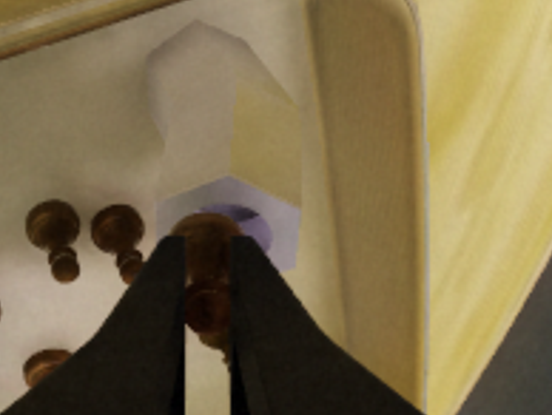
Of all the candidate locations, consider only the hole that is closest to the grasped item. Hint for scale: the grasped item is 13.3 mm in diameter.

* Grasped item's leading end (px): [206, 246]
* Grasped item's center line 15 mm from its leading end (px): [206, 302]
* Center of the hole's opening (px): [226, 237]
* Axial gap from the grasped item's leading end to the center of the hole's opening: 10.5 mm
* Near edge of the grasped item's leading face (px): [209, 210]
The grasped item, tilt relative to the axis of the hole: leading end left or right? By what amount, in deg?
4° left
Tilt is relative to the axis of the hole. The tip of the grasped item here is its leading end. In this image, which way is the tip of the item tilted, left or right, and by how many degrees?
Left, 4 degrees
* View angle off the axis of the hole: 44°
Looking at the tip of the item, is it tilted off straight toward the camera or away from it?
Away
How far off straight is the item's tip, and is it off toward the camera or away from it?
12°, away from the camera
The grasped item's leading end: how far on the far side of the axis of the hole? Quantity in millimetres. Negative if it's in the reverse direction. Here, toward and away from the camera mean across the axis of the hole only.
-7.8
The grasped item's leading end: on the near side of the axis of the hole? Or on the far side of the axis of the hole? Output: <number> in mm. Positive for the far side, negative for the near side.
-7.8
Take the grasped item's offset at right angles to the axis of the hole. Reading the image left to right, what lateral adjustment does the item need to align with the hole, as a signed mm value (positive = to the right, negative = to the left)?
+3.1 mm
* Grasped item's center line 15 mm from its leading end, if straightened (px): [198, 318]
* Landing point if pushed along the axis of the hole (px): [211, 202]
